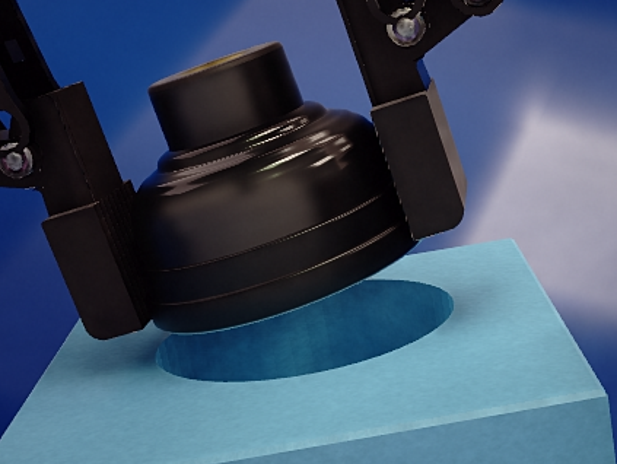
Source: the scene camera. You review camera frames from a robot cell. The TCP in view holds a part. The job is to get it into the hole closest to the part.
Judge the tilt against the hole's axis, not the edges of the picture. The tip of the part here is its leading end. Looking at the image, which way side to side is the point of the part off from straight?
Right
